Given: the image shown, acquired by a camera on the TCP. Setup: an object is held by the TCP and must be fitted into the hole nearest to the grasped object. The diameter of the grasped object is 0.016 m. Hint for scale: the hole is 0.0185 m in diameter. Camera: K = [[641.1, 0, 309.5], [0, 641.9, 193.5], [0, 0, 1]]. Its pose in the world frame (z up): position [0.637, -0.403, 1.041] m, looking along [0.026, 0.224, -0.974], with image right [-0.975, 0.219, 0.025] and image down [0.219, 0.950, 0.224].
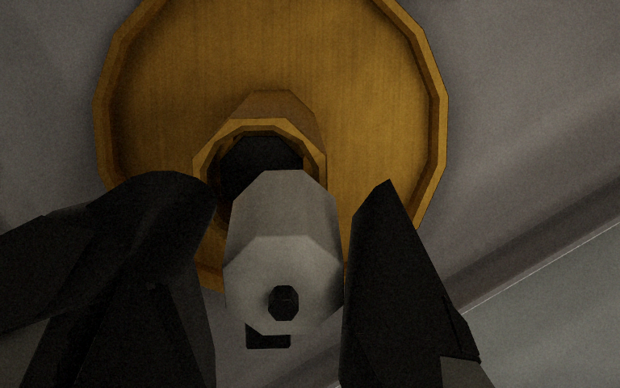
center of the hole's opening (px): (259, 184)
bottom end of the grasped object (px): (285, 208)
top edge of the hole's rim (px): (258, 127)
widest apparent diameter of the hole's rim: 114 px
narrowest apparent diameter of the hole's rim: 110 px
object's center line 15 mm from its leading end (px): (284, 258)
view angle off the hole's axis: 12°
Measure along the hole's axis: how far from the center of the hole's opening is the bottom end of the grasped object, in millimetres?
Hard to tell from nearly end-on: probably 0 to 12 mm. A side view would settle it.
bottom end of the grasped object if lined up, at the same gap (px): (258, 191)
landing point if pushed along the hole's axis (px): (285, 201)
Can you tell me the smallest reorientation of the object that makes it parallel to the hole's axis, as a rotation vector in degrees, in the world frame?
[14, -3, 0]
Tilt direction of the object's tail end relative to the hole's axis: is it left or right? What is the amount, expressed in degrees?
0°
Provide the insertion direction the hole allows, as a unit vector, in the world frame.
[0.00, 0.00, -1.00]
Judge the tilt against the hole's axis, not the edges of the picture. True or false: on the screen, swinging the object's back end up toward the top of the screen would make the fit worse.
False
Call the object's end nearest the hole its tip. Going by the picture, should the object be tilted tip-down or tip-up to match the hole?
tip-down
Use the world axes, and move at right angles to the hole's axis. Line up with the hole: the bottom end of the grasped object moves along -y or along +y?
-y
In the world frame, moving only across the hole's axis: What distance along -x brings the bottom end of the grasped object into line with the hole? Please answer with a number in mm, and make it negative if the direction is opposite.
-4
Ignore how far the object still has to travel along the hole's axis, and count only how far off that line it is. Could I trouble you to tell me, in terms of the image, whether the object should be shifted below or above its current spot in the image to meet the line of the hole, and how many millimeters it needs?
Above, 3 mm
